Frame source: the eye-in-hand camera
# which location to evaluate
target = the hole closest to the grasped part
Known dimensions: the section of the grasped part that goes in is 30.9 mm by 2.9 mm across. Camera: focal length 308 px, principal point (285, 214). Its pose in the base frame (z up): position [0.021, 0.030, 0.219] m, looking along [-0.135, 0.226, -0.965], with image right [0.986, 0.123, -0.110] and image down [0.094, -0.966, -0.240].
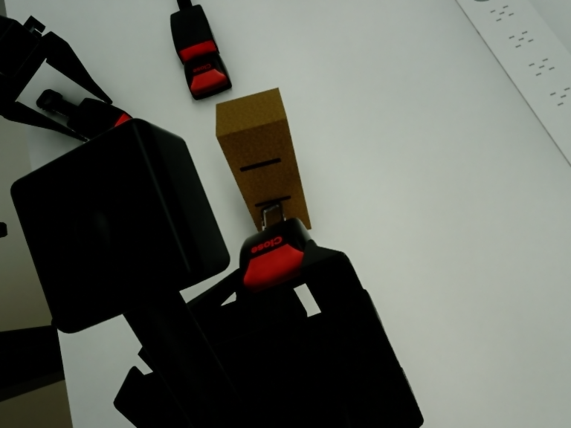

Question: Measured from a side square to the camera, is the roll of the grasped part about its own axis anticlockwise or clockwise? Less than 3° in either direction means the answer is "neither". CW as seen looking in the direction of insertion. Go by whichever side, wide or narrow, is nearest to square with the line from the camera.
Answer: anticlockwise
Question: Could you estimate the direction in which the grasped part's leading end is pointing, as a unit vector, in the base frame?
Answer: [-0.28, 0.73, -0.62]
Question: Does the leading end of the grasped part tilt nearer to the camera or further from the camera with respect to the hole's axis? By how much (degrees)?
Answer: further, 11.8°
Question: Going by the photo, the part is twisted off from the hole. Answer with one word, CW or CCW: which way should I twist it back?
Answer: CW
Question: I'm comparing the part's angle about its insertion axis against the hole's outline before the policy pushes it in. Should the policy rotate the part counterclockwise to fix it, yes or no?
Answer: No.
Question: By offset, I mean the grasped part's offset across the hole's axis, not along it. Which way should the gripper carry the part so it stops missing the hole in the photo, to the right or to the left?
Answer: It should carry it to the right.
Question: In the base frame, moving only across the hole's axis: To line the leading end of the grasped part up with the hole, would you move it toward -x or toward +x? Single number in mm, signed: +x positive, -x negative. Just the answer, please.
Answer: 1.9
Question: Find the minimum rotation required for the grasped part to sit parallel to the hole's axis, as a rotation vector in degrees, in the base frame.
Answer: [11, 4, -1]
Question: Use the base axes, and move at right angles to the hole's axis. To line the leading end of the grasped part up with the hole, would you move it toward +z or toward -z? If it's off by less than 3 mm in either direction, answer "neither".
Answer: neither
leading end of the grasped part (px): (271, 205)
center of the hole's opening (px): (272, 201)
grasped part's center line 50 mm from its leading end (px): (276, 243)
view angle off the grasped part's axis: 34.4°
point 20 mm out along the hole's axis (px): (275, 218)
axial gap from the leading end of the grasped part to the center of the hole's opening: 2.6 mm
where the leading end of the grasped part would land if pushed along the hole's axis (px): (270, 203)
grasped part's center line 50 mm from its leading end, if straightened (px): (278, 252)
